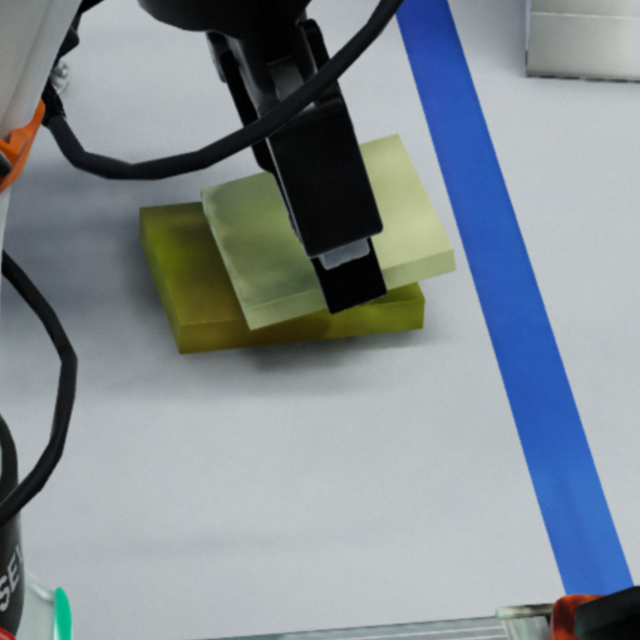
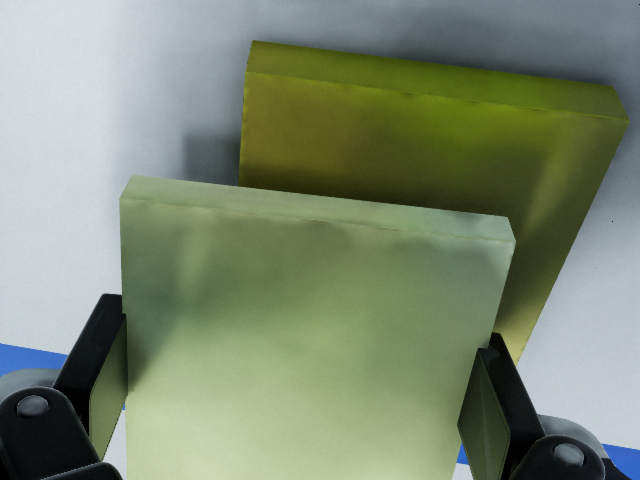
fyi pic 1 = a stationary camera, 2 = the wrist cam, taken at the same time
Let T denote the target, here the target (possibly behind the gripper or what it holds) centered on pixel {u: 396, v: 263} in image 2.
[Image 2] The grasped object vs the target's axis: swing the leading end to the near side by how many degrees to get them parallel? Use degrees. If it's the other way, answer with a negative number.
12
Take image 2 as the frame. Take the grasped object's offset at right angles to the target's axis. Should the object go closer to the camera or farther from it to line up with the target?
Closer
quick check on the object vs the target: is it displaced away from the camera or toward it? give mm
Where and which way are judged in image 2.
away from the camera, 9.5 mm
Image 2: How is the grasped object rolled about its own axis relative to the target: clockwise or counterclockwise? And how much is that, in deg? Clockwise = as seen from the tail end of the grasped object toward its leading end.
0°
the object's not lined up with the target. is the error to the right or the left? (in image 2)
to the left
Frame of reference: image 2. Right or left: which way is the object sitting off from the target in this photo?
left
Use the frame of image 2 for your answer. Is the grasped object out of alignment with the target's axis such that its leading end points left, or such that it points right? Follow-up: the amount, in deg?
Left, 1°
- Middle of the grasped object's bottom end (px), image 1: (327, 240)
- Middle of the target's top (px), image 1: (280, 252)
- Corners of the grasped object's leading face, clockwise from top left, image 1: (203, 209), (400, 154), (457, 272), (250, 330)
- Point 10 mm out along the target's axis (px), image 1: (281, 229)
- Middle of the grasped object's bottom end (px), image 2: (303, 345)
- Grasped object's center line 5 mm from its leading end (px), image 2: (303, 359)
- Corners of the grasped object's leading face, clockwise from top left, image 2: (131, 174), (512, 217), (439, 479), (133, 450)
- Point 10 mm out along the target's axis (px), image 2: (398, 294)
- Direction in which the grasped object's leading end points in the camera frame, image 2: [0.01, -0.50, 0.87]
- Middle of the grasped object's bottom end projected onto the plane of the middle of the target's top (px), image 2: (307, 291)
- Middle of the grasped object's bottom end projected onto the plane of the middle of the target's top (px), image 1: (325, 278)
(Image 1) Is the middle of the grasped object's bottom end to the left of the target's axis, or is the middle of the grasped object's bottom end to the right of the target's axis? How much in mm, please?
Right, 17.0 mm
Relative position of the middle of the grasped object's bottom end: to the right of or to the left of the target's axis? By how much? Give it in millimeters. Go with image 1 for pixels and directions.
Right, 17.0 mm
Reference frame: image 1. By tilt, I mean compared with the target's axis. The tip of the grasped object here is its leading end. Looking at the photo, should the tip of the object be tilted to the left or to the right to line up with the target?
To the left.
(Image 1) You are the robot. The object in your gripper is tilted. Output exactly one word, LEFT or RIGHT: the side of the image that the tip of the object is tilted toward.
RIGHT
